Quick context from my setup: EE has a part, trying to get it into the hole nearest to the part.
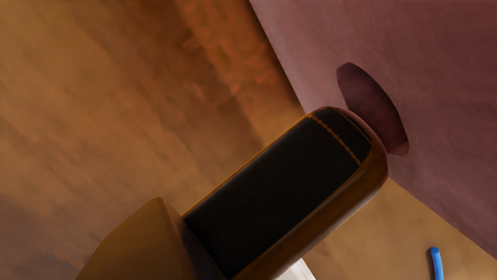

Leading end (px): (365, 131)
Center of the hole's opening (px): (369, 110)
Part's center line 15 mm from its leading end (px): (289, 194)
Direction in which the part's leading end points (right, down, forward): [0.77, -0.63, 0.02]
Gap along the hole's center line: 3 mm
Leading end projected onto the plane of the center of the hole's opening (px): (384, 119)
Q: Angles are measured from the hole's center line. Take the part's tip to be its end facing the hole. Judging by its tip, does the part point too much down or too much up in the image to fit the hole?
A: up
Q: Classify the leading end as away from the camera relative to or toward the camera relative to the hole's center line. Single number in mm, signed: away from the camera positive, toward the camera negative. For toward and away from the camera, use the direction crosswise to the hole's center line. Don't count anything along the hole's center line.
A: -3
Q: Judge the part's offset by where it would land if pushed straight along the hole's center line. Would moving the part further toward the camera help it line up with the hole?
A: No
